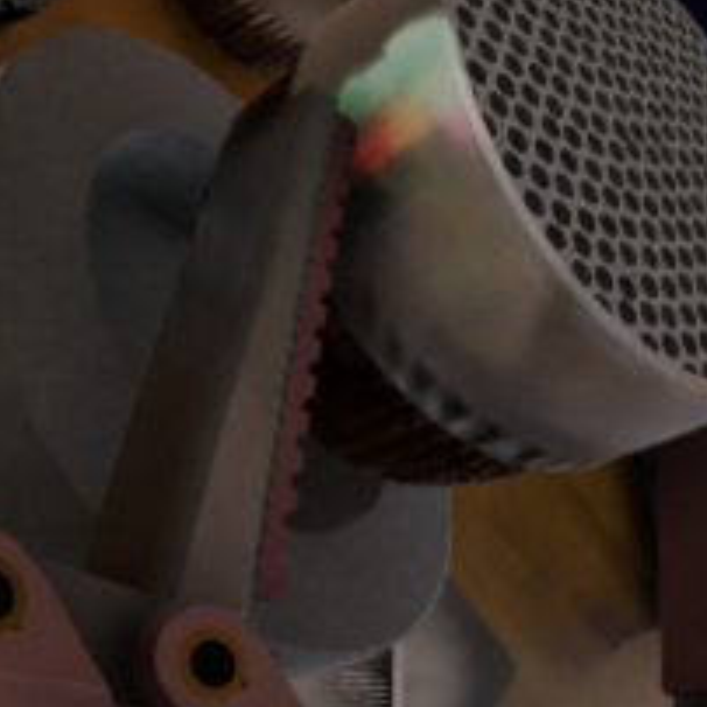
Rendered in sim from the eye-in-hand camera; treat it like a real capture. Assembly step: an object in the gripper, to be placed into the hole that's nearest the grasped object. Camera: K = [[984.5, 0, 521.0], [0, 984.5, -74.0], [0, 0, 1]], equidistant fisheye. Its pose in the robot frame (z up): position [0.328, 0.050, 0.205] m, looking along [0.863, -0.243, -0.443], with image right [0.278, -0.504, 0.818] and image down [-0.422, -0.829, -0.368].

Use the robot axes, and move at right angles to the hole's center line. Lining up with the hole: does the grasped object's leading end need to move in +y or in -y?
+y
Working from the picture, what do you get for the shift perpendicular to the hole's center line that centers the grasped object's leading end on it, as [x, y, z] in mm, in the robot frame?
[2.5, 3.4, -1.2]
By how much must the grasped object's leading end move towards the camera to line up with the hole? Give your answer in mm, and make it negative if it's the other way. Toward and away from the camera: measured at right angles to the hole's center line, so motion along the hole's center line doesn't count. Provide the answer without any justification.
-0.9
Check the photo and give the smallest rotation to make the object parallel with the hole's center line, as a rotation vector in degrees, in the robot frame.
[8, 18, -4]
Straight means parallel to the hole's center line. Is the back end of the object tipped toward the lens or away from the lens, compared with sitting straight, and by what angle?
Toward the lens, 20°
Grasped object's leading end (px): [389, 276]
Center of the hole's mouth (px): [253, 322]
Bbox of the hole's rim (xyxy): [86, 127, 388, 533]
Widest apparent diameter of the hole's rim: 451 px
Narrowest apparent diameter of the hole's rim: 226 px
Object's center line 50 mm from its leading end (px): [616, 146]
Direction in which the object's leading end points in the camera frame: [-0.72, 0.56, 0.41]
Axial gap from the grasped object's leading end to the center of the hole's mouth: 28.4 mm
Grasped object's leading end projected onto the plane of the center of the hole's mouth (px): [263, 344]
